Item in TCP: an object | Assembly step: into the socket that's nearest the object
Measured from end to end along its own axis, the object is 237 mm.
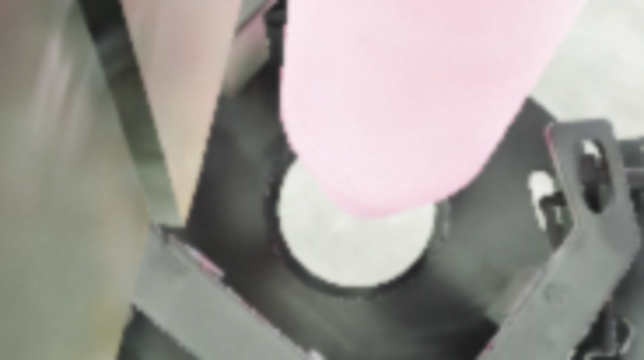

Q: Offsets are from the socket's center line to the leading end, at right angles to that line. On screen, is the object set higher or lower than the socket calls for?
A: higher

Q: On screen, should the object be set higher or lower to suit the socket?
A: lower

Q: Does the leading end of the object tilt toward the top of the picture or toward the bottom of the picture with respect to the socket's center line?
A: Down

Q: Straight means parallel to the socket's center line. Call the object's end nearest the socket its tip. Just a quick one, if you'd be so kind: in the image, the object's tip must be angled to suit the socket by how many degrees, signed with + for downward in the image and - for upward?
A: -10°

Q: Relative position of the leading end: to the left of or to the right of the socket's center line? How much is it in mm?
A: Right, 1.5 mm

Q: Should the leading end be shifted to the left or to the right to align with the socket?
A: Left
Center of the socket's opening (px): x=355, y=207
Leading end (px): x=368, y=172
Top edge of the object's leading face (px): x=367, y=124
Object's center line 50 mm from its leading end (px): x=402, y=70
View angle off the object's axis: 17°
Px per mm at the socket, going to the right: 5.7

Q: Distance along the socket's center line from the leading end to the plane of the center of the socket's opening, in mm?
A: Unclear when looking along the axis: roughly 0 to 26 mm. A look from the side would help.
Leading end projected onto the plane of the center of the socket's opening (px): x=364, y=179
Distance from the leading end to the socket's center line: 5.1 mm
